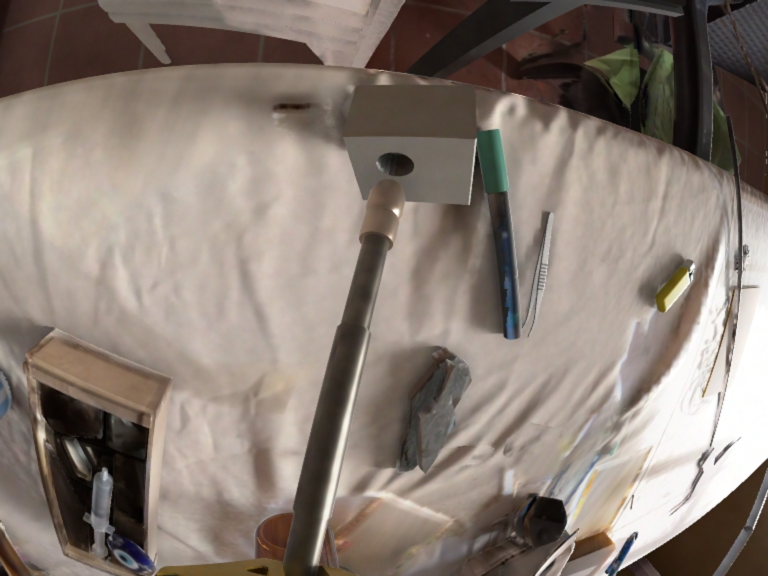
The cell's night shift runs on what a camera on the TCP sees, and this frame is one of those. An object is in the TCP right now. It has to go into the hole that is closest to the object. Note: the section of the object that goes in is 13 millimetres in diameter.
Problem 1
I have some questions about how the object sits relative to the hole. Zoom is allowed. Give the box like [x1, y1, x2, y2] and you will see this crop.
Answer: [270, 110, 480, 320]
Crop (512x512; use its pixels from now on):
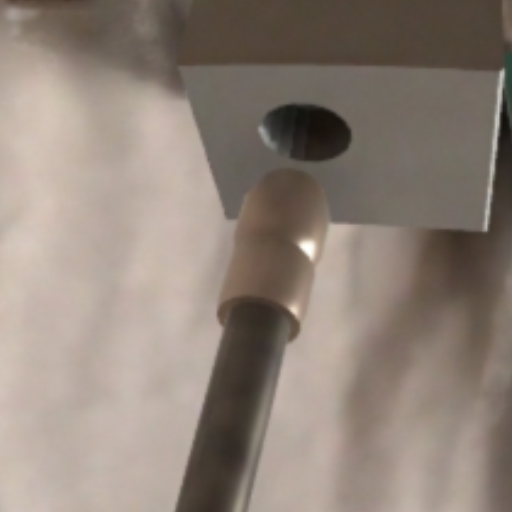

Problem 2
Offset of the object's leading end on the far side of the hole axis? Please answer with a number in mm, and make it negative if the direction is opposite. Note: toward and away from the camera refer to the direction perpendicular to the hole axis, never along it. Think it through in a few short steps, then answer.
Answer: Leading end at (292, 186), hole at (305, 133)
Gap along the axis ≈ 6.2 mm
Pushed straight in, it lands at (297, 154)
Its miss has a component of 21.9 px further from the camera
Scale that way ≈ 4.01 px/mm
Offset = 21.9 / 4.01 = 5.5 mm
Final answer: 5.5

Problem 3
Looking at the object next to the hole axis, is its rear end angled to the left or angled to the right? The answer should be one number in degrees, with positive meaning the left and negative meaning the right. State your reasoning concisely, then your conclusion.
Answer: Leading end at (292, 186)
50 mm back along its center line: (218, 482)
If it were straight, that would be at (245, 504)
The difference has a component of 28.9 px to the left
At about 7.95 px/mm, that's 28.9 / 7.95 = 3.6 mm
Its rear end leans asin(3.6 / 50) = 4° that way, so its leading end points to the right
Final answer: 4

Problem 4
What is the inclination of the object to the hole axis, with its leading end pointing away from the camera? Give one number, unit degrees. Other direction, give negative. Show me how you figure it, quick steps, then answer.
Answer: If it were straight, the object would be seen about 54° from end-on
It's seen about 47° from end-on
Its rear end leans 54 - 47 = 7° nearer to the camera, so its leading end points further from the camera
Final answer: 7
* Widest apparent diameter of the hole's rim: 93 px
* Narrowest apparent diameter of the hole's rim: 57 px
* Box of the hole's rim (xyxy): [259, 103, 351, 161]
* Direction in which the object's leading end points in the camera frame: [0.19, -0.87, 0.46]
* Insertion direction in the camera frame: [0.13, -0.93, 0.34]
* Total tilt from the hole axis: 8 degrees
